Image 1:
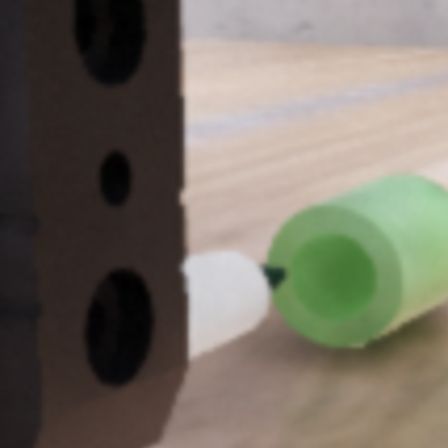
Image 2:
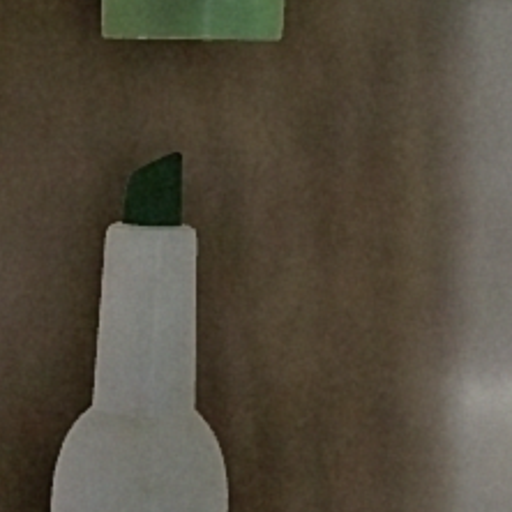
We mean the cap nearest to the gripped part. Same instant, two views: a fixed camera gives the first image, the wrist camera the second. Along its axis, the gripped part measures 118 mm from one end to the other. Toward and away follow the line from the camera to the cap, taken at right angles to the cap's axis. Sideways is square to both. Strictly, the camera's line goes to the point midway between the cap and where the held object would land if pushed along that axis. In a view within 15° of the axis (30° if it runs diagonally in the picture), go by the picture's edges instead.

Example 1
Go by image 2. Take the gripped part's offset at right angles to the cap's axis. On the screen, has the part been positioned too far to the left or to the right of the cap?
It has been positioned too far to the left.
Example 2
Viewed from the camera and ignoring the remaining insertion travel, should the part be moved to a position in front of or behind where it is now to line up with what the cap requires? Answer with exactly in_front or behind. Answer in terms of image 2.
behind
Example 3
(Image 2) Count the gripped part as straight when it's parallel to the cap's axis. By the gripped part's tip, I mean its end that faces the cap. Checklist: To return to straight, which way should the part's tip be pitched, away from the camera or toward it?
The tip should be pitched 2.5° toward the camera.
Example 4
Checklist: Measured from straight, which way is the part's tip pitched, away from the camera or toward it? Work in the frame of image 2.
The tip is pitched 2.5° away from the camera.
